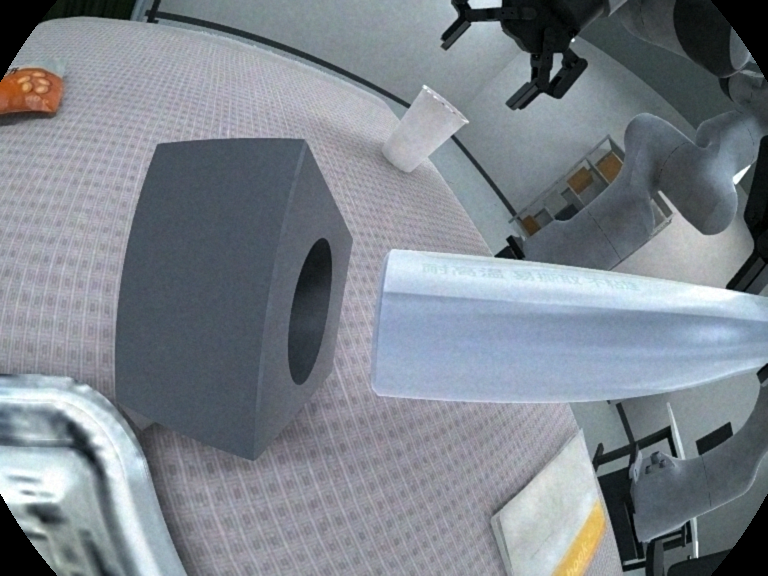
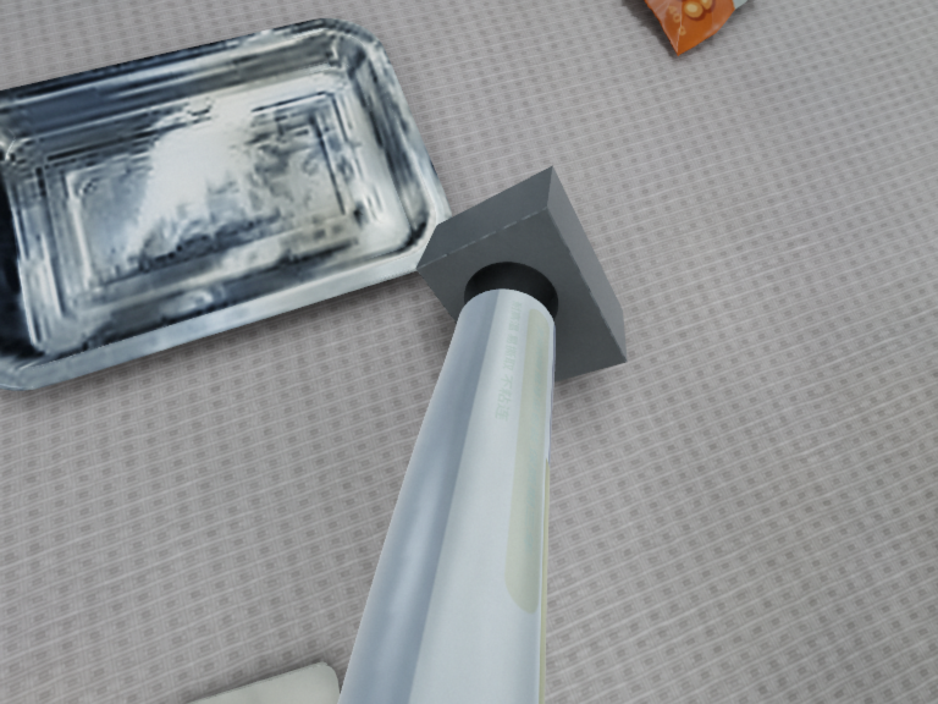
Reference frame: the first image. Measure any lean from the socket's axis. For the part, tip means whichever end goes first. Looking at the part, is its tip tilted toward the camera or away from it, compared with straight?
away

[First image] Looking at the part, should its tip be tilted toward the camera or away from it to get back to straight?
toward

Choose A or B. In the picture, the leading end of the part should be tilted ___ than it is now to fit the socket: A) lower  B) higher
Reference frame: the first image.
B

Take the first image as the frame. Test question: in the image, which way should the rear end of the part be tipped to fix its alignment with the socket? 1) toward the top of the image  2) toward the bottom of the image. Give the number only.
2
